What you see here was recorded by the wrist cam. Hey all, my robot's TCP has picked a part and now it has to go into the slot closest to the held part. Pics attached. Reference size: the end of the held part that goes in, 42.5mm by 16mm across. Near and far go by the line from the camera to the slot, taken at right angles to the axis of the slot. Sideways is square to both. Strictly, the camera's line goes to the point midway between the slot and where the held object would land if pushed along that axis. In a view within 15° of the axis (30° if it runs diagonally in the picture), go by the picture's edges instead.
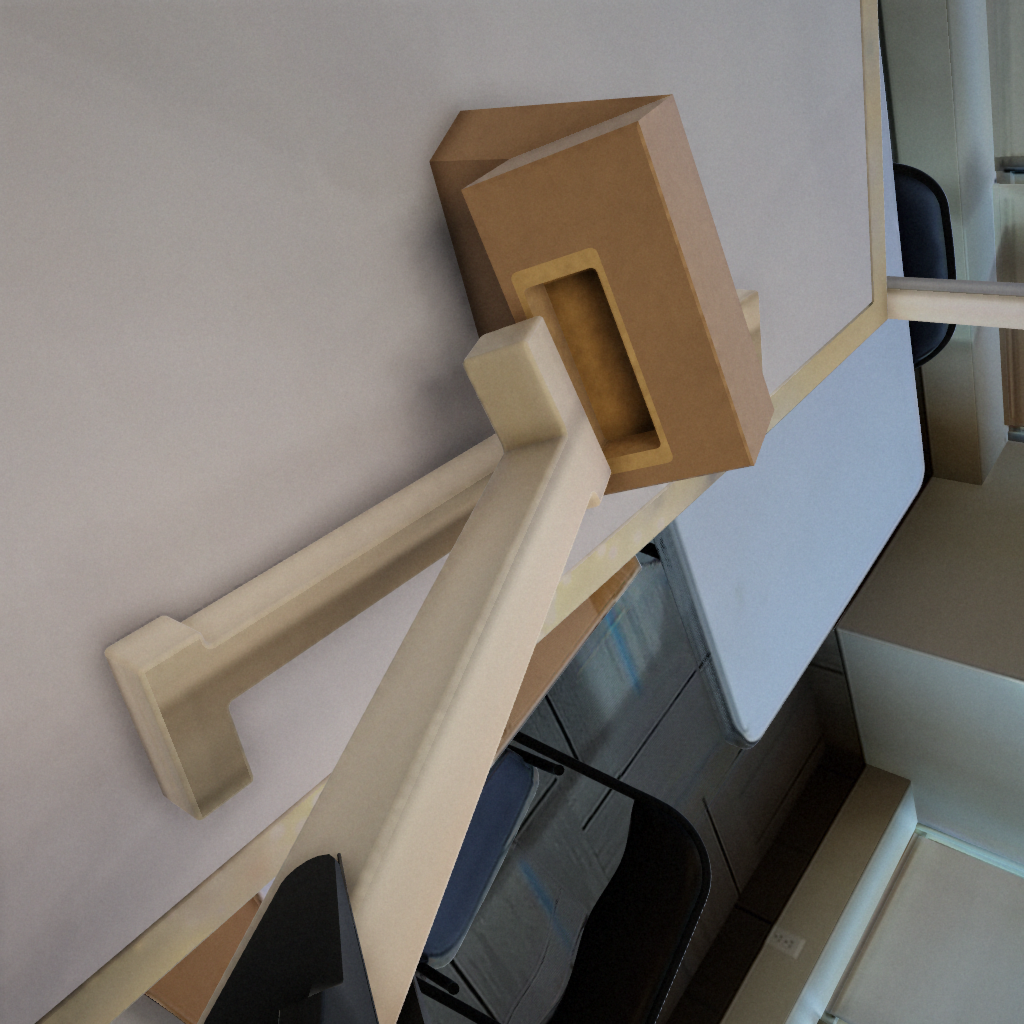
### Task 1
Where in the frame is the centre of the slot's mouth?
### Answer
(593, 369)
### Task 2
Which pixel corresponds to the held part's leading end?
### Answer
(548, 404)
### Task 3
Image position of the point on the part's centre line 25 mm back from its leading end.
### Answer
(522, 456)
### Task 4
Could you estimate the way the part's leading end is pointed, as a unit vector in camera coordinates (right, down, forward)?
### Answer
[0.25, -0.53, 0.81]
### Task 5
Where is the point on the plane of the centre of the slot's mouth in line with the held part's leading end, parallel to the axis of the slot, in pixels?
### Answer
(552, 399)
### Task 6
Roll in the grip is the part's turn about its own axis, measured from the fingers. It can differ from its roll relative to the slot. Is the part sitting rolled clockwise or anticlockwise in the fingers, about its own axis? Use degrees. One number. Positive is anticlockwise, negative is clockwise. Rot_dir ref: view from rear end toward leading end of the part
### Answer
-1
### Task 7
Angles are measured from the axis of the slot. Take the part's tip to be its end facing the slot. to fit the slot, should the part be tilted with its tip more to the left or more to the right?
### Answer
right
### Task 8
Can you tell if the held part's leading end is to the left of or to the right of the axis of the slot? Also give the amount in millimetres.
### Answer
3.3 mm left
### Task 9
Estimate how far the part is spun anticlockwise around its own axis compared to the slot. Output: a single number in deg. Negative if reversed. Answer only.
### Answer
+1
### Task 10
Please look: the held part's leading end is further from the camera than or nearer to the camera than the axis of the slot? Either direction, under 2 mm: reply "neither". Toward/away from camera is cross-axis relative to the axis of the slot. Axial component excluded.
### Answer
Further
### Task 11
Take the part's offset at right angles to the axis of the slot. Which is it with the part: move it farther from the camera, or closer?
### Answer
Move it closer to the camera, 12.8 mm.
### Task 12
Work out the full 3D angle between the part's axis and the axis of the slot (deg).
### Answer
6
